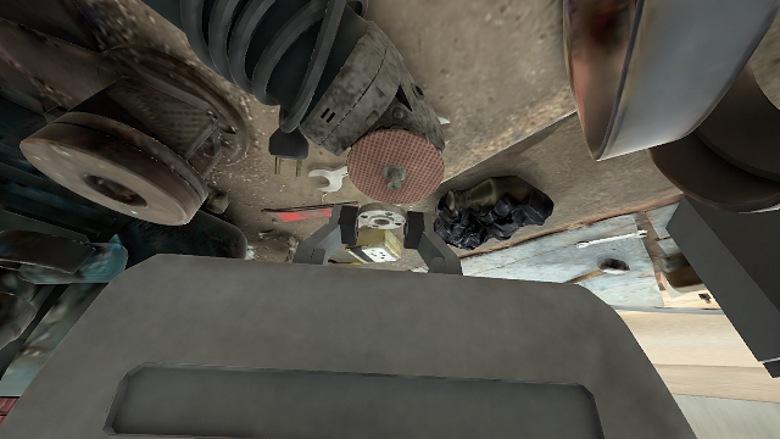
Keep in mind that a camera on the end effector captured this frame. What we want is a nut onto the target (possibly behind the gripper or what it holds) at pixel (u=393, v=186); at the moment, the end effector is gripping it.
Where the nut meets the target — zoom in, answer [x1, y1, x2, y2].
[320, 160, 450, 290]
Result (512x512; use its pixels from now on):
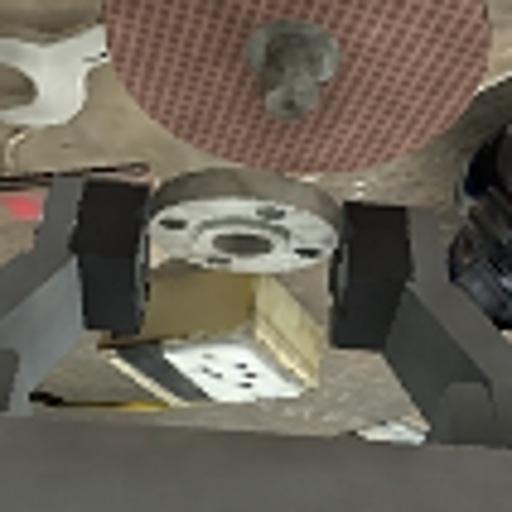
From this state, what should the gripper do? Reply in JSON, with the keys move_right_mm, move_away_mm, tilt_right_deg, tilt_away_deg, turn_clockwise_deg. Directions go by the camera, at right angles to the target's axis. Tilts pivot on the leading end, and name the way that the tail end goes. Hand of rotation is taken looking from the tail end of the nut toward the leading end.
{"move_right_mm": 4.4, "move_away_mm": -9.9, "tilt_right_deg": -3, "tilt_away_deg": -12, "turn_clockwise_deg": 0}
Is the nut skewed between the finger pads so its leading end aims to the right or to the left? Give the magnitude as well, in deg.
Can't tell exactly from this view: somewhere between 12° left and 19° right. A closer look or another angle would help.
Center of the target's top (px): (287, 104)
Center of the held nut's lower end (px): (245, 210)
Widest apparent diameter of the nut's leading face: 189 px
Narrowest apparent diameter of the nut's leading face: 77 px
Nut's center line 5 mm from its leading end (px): (243, 239)
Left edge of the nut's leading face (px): (150, 202)
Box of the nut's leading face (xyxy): [150, 167, 339, 245]
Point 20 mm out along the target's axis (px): (275, 203)
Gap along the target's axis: 15 mm
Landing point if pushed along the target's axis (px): (255, 140)
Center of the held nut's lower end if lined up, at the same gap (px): (278, 176)
